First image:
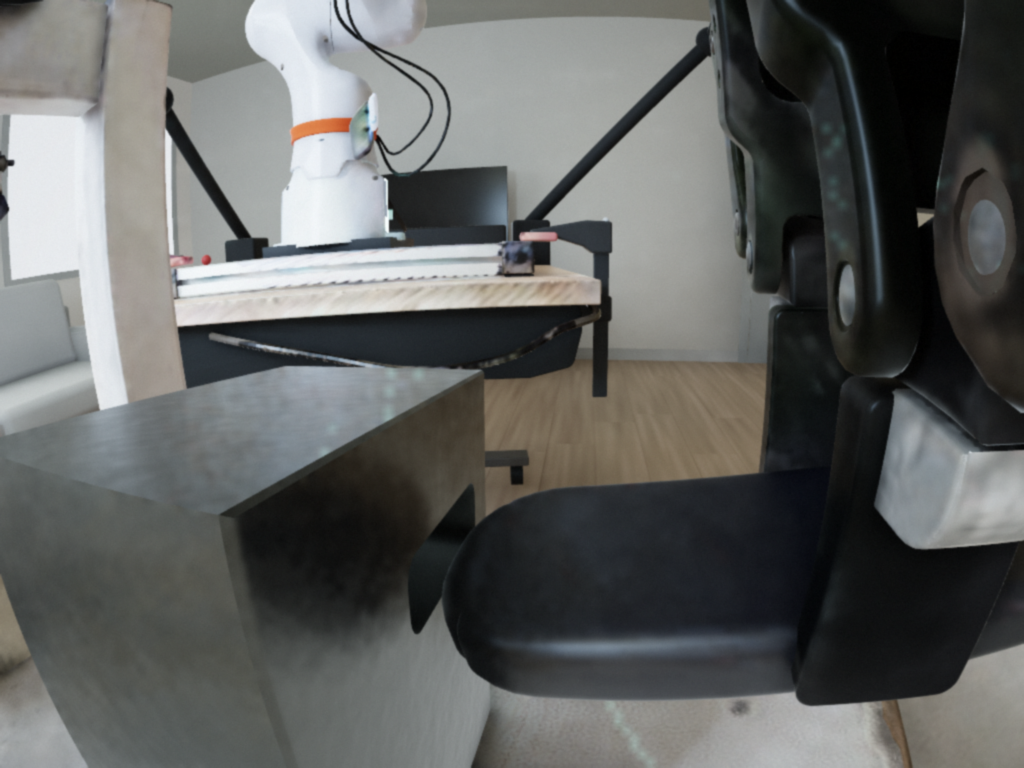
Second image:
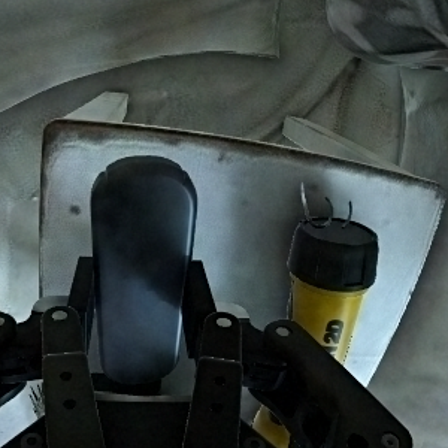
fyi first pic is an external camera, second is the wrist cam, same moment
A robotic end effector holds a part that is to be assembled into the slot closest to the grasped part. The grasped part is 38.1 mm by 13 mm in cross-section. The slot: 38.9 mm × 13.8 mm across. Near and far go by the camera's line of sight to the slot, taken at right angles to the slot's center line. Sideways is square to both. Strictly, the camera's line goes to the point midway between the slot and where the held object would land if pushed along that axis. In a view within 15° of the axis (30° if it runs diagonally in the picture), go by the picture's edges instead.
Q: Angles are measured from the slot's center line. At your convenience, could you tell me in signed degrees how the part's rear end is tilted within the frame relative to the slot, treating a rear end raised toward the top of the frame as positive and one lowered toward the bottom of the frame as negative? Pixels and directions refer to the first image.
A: +4°

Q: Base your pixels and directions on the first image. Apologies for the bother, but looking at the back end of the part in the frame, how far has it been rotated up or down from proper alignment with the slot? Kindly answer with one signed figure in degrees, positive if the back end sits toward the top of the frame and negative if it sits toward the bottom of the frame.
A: +4°
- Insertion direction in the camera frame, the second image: [0.07, 0.90, 0.43]
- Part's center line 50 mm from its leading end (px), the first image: (783, 570)
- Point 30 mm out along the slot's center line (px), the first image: (621, 562)
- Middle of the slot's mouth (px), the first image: (448, 549)
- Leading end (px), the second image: (138, 376)

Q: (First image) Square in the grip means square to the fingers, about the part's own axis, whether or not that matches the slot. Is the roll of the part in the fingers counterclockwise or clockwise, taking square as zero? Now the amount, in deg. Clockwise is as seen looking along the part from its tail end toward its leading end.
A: Counterclockwise, 7°
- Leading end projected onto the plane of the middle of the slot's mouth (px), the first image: (433, 576)
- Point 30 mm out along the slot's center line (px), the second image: (117, 336)
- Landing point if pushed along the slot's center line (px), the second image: (139, 382)

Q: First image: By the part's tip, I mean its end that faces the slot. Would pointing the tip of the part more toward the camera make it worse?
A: No

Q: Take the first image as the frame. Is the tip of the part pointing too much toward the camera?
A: No

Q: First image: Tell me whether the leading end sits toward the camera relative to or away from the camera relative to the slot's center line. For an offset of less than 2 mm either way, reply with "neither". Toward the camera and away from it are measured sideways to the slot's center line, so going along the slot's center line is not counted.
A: Toward

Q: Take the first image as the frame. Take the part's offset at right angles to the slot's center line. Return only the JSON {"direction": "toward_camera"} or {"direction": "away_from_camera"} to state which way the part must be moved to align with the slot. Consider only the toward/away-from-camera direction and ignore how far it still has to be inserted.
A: {"direction": "away_from_camera"}
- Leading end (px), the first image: (458, 579)
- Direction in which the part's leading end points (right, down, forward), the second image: [-0.02, 0.83, 0.56]

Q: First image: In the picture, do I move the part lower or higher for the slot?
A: Move it higher in the picture.

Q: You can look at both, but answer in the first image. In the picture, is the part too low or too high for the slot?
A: It's too low in the picture.

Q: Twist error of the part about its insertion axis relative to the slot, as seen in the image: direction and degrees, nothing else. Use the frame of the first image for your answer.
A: counterclockwise 14°
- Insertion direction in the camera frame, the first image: [-0.98, -0.03, 0.18]
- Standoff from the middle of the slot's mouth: 4.1 mm
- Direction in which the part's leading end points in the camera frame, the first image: [-0.95, 0.09, 0.30]
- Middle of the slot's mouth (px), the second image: (122, 383)
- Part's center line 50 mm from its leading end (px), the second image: (141, 301)
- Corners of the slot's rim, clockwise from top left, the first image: (474, 477), (475, 538), (413, 644), (405, 565)

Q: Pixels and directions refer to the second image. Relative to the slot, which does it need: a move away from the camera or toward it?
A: away

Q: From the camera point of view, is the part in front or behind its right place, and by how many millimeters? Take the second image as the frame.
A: In front, 0.8 mm
